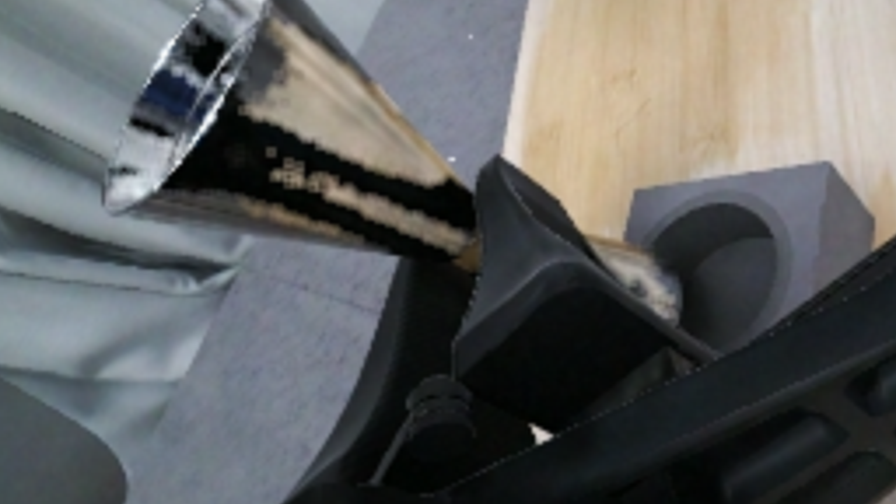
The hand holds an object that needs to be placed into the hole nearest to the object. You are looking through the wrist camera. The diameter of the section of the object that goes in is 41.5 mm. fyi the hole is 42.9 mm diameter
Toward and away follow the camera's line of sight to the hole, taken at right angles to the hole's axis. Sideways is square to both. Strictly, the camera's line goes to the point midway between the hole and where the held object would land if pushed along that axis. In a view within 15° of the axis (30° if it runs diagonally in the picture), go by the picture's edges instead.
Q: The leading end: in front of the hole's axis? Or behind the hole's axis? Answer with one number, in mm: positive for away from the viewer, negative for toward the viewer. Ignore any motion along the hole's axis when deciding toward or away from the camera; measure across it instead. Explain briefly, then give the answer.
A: Leading end at [615, 315], hole at [701, 276]
Gap along the axis ≈ 6.8 mm
Pushed straight in, it lands at [630, 324]
Its miss has a component of 32.0 px away from the viewer
Scale that way ≈ 2.87 px/mm
Offset = 32.0 / 2.87 = 11.1 mm
Final answer: 11.1

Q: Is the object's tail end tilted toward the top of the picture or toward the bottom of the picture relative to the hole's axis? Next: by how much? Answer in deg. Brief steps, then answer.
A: Leading end at [615, 315]
50 mm back along its center line: [476, 240]
If it were straight, that would be at [480, 234]
The difference has a component of 6.8 px toward the bottom of the picture
At about 4.6 px/mm, that's 6.8 / 4.6 = 1.5 mm
Its tail end leans asin(1.5 / 50) = 2° that way, so its leading end points toward the top of the picture
Final answer: Down, 2 degrees

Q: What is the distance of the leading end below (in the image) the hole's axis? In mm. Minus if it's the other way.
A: 21.1

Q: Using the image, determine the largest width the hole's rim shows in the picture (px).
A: 165 px

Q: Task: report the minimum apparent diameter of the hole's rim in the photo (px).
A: 128 px

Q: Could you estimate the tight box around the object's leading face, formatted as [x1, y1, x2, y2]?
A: [556, 243, 682, 392]

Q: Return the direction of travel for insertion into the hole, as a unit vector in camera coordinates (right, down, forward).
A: [0.60, 0.42, 0.68]

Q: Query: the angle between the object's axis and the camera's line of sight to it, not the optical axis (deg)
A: 43 degrees

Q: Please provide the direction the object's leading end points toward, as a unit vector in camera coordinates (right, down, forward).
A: [0.61, 0.39, 0.69]
